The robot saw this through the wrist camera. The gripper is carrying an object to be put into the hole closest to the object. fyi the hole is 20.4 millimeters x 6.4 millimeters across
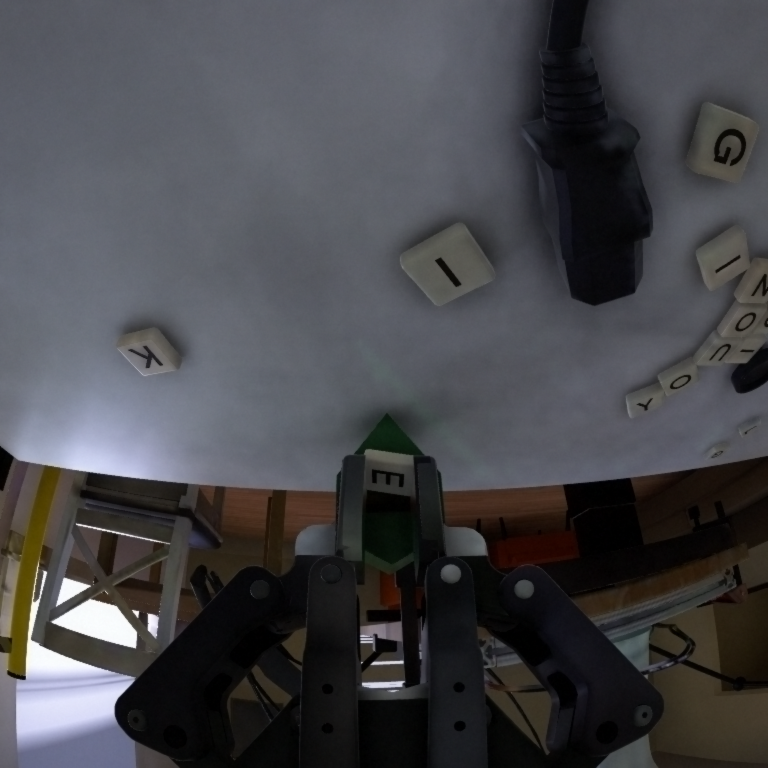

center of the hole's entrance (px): [390, 502]
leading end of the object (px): [390, 489]
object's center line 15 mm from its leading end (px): [391, 464]
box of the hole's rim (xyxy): [362, 493, 418, 511]
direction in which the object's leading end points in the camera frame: [-0.01, 0.76, 0.66]
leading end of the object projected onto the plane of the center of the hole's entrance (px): [390, 491]
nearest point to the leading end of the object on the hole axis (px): [390, 500]
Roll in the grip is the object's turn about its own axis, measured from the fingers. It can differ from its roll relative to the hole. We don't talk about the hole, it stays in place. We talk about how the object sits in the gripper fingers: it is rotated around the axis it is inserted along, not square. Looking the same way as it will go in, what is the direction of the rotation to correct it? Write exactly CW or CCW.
CCW
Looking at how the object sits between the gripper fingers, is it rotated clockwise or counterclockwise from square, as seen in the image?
Clockwise
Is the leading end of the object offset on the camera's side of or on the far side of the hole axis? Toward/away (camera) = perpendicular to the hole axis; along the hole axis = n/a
far side
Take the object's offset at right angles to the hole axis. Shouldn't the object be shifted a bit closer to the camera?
Yes
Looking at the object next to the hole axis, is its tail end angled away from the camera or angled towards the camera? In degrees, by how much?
away, 14°
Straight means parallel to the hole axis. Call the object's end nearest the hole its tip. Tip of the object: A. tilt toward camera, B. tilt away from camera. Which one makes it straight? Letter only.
B
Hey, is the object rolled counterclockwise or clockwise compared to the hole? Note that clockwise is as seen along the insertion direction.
clockwise
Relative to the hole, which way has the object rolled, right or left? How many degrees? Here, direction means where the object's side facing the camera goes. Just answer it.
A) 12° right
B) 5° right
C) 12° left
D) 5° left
C
